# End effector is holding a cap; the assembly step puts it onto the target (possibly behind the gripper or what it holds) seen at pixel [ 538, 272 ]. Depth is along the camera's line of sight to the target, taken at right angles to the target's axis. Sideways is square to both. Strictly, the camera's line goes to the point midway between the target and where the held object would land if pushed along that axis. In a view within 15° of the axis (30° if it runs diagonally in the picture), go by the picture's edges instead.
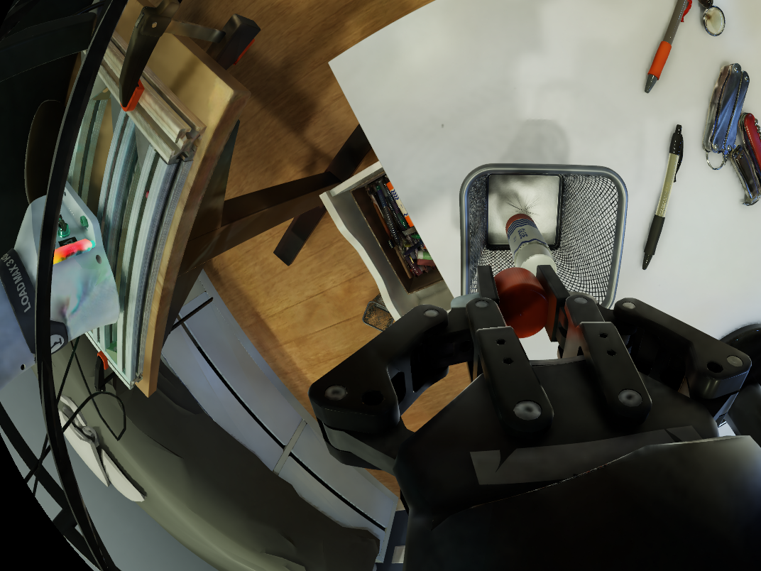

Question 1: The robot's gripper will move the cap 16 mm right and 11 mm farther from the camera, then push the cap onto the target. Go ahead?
Not yet. Tilt the cap's tail end 5° left and 3° farther from the camera, pivoting on its leading end. Then make that move, and guide it straight on.

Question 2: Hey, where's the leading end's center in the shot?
(513, 292)

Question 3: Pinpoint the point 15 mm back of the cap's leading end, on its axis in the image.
(519, 304)

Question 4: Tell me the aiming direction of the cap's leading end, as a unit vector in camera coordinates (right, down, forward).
[0.03, -0.20, 0.98]

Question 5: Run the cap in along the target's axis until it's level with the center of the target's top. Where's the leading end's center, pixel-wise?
(508, 264)

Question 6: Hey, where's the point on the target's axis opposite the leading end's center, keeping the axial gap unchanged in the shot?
(549, 301)
